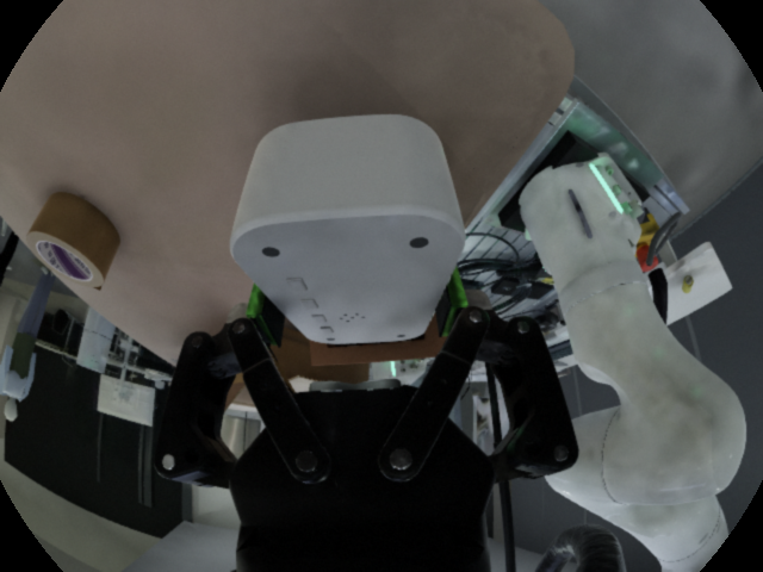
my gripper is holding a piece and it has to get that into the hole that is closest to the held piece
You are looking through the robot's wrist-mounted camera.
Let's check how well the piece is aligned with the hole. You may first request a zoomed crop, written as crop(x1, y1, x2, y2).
crop(110, 50, 530, 470)
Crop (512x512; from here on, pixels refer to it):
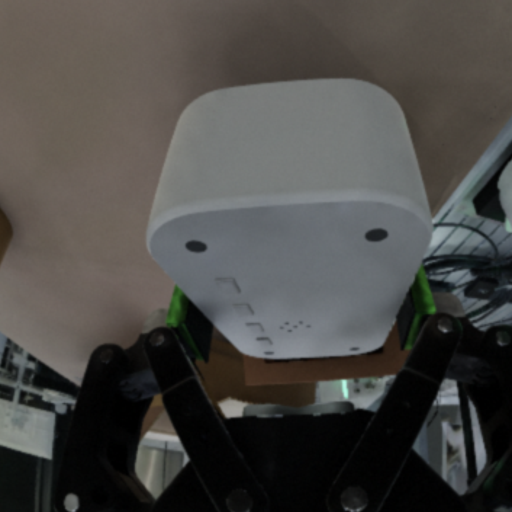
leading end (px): (311, 319)
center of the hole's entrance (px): (317, 320)
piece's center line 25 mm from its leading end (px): (308, 303)
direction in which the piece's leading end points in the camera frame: [0.01, 0.41, 0.91]
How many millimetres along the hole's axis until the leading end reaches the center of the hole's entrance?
Can't tell exactly from this far: roughly 9 to 32 mm. A closer look would settle it.
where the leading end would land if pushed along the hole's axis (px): (319, 320)
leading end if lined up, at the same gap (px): (310, 319)
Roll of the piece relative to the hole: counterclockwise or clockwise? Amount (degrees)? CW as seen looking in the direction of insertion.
1° clockwise
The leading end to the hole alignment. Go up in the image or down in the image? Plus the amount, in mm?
0 mm
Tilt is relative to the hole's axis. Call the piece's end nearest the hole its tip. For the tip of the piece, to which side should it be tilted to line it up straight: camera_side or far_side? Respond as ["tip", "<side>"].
["tip", "camera_side"]
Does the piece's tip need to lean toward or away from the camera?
It needs to lean toward the camera.
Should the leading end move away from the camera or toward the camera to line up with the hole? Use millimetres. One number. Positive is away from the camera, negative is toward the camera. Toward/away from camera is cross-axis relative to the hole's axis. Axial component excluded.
+1
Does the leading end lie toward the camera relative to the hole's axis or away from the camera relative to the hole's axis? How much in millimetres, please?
1 mm toward
